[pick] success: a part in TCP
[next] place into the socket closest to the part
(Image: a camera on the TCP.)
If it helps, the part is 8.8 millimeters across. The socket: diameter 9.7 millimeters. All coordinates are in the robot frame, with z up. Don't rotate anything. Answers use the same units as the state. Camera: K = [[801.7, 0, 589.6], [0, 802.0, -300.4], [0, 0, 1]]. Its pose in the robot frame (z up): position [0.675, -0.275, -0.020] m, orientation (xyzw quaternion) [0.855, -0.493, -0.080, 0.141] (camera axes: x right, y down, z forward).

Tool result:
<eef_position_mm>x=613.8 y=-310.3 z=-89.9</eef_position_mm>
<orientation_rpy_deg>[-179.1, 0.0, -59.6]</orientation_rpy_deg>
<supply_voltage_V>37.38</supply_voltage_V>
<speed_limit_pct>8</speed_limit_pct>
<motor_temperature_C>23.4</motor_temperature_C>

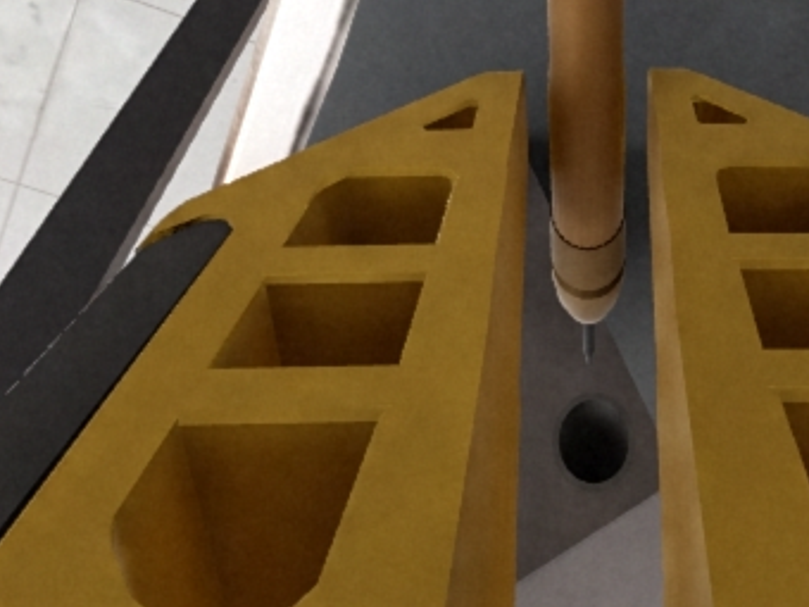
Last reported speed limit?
8%
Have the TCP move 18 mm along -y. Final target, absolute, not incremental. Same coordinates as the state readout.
x=613.8 y=-328.3 z=-89.9
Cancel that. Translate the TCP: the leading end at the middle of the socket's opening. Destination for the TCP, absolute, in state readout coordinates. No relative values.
x=601.5 y=-318.2 z=-89.3
